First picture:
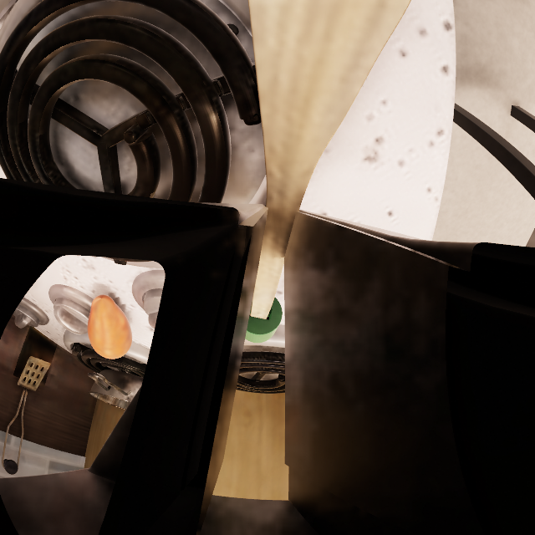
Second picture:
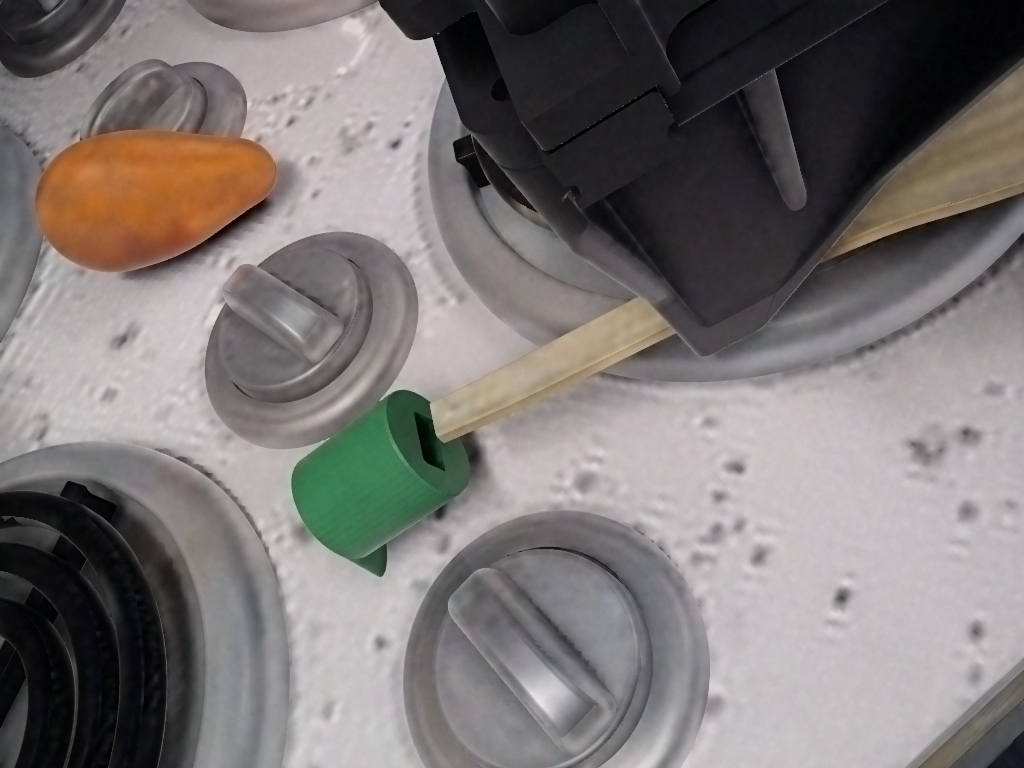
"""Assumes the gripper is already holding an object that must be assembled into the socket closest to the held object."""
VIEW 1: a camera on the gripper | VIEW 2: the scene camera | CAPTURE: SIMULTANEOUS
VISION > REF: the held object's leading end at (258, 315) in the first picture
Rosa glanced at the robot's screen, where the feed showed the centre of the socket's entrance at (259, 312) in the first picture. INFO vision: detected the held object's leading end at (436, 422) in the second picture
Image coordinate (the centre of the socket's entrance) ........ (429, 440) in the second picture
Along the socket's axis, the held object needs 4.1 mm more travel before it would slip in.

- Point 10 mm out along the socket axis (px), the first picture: (261, 306)

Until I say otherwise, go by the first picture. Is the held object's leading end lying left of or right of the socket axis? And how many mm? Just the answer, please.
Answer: 0.1 mm left

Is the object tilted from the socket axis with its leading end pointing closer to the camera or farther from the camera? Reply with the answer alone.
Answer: Closer

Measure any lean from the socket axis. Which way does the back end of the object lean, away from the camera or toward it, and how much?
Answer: Away from the camera, 12.3 degrees.
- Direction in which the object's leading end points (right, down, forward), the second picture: [-0.87, 0.43, 0.23]
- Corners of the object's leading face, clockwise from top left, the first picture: (251, 310), (267, 314), (266, 319), (249, 315)

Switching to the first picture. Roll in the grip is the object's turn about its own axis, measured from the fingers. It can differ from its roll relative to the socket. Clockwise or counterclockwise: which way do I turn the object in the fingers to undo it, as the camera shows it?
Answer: counterclockwise

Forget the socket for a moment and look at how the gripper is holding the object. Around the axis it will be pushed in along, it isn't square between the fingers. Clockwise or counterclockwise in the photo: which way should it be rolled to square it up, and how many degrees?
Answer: counterclockwise, 5.7 degrees
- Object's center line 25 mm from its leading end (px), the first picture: (265, 285)
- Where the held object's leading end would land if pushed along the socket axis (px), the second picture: (419, 434)

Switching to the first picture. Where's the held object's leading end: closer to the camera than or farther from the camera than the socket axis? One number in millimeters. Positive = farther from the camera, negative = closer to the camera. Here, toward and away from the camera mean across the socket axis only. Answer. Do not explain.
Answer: -2.6

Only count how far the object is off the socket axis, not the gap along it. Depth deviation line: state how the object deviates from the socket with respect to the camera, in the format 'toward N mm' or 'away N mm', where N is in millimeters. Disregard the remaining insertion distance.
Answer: toward 2.6 mm
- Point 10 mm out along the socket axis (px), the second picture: (471, 411)
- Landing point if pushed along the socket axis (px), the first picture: (258, 317)
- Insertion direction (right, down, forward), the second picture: [-0.76, 0.53, 0.38]

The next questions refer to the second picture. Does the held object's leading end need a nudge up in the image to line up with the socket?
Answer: No

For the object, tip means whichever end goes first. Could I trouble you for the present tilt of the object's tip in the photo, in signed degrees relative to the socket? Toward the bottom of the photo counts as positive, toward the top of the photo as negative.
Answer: -8.3°
